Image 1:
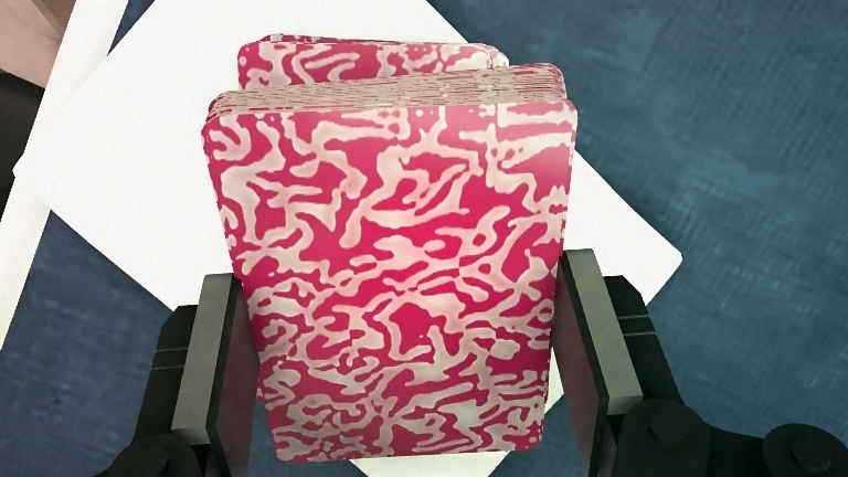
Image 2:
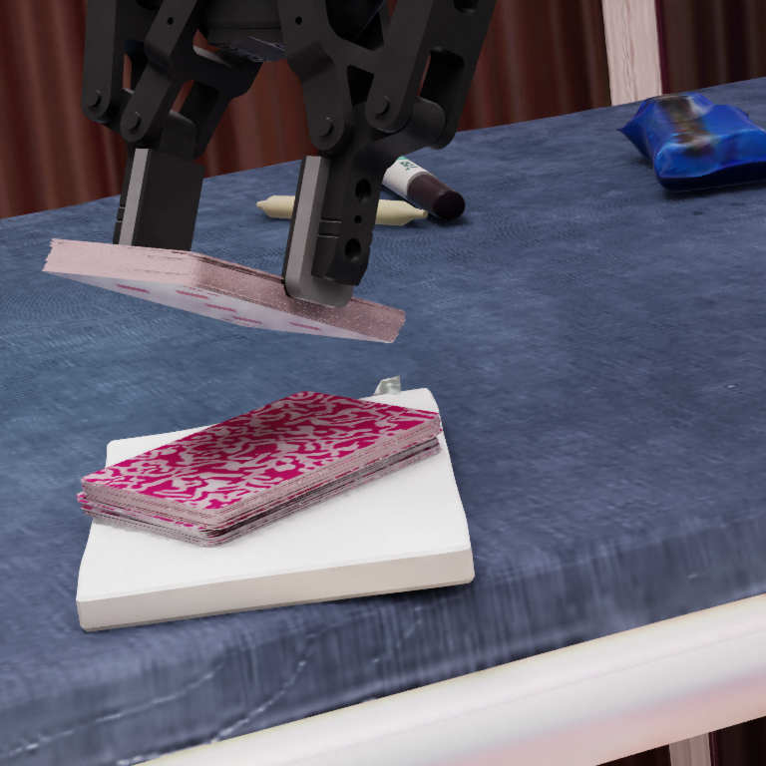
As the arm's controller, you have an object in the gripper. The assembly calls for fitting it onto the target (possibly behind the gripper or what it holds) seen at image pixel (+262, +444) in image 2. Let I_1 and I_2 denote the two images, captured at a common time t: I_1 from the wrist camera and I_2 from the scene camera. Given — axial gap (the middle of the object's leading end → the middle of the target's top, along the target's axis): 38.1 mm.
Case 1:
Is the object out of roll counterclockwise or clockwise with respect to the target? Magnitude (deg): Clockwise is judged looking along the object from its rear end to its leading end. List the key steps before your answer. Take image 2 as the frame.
Across its leading end, its midline runs from x=146, y=300 to x=301, y=319
Matched to the target, that would run from x=154, y=302 to x=294, y=317
So it's rolled about 6° counterclockwise
=> Counterclockwise, 6°

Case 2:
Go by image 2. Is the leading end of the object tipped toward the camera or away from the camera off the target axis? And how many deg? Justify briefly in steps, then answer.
If it were straight, the object would be seen about 77° from end-on
It's seen about 94° from end-on
Its rear end leans 94 - 77 = 17° away from the camera, so its leading end points toward the camera
=> Toward, 17°

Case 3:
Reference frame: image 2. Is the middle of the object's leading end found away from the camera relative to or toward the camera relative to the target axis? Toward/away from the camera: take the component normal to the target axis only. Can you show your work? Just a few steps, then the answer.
Image 2: leading end at x=222, y=309, target at x=262, y=444
Image 1: leading end at x=405, y=275, target at x=365, y=232
Let g be the gap along the axis, d the offset away from image 2's camera, and s the offset to the right in image 2
s ≈ -6.2 mm
In image 2 it looks 38.3 mm out along the axis: 0.96 g + 0.28 d = 38.3
In image 1 it looks 8.5 mm across the axis (right is positive): 0.81 d - 0.58 s = 8.5
Solving: g = 38.1 mm, d = 6.1 mm
=> Away

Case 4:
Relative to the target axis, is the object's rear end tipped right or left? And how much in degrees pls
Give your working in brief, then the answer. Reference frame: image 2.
Leading end at x=222, y=309
10 mm back along its center line: x=228, y=274
If it were straight, that would be at x=217, y=274
The difference has a component of 11.2 px right
At about 3.64 px/mm, that's 11.2 / 3.64 = 3.1 mm
Its rear end leans asin(3.1 / 10) = 18° that way, so its leading end points left
=> Right, 18°
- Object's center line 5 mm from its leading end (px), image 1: x=406, y=293
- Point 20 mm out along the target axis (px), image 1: x=363, y=255
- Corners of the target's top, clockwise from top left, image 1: x=234, y=41, x=493, y=45, x=480, y=402, x=248, y=402
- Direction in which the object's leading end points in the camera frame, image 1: [-0.05, -0.63, 0.77]
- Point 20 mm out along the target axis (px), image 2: x=253, y=375
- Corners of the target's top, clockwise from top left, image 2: x=74, y=476, x=303, y=390, x=446, y=413, x=215, y=507
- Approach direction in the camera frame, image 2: [0.11, 0.96, 0.27]
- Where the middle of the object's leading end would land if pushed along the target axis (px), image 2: x=239, y=441
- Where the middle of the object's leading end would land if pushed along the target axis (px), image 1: x=401, y=229

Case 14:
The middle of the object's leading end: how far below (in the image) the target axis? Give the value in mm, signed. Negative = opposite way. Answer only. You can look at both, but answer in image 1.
-0.7

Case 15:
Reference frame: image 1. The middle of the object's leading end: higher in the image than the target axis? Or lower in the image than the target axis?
Higher
